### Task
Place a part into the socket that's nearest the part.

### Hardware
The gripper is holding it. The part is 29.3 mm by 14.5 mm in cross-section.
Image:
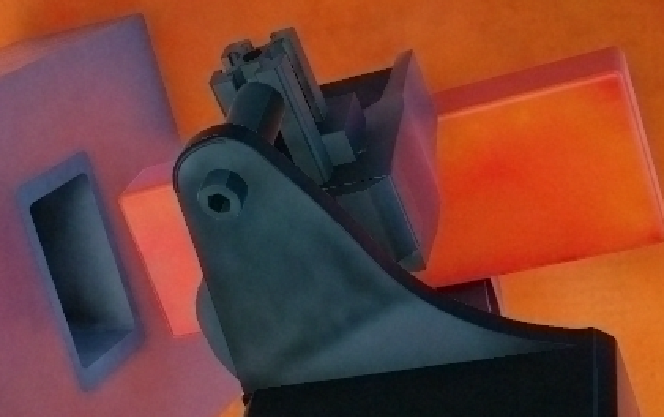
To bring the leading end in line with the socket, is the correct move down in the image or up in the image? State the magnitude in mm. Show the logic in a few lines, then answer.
Leading end at (155, 253), socket at (84, 269)
Gap along the axis ≈ 15.7 mm
Pushed straight in, it lands at (90, 260)
Its miss has a component of 9.1 px up in the image
Scale that way ≈ 5.24 px/mm
Offset = 9.1 / 5.24 = 1.7 mm
=> 1.7 mm down

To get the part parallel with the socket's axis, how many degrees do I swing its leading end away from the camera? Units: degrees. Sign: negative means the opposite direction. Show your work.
If it were straight, the part would be seen about 54° from end-on
It's seen about 65° from end-on
Its back end leans 65 - 54 = 11° away from the camera, so its leading end points toward the camera
=> 11

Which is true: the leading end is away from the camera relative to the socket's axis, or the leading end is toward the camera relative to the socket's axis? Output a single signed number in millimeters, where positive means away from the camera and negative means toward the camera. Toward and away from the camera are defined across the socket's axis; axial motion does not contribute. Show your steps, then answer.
Leading end at (155, 253), socket at (84, 269)
Gap along the axis ≈ 15.7 mm
Pushed straight in, it lands at (90, 260)
Its miss has a component of 6.3 px away from the camera
Scale that way ≈ 3.31 px/mm
Offset = 6.3 / 3.31 = 1.9 mm
=> 1.9

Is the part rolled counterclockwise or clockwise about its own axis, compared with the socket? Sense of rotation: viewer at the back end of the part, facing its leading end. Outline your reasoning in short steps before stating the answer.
Across its leading end, its midline runs from (127, 182) to (183, 323)
Matched to the socket, that would run from (129, 180) to (181, 325)
So it's rolled about 3° counterclockwise
=> Counterclockwise

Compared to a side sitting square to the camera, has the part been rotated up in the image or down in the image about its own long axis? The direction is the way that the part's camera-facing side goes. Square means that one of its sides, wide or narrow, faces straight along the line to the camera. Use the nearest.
Down

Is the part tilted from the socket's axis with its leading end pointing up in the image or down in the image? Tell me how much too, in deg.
7° down

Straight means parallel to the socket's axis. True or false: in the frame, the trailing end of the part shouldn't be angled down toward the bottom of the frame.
False
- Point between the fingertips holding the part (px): (409, 179)
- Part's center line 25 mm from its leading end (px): (281, 225)
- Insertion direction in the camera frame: [-0.81, 0.10, 0.58]
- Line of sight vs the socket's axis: 51°
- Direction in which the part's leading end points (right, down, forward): [-0.89, 0.22, 0.41]
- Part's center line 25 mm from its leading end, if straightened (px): (272, 243)
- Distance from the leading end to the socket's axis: 2.6 mm
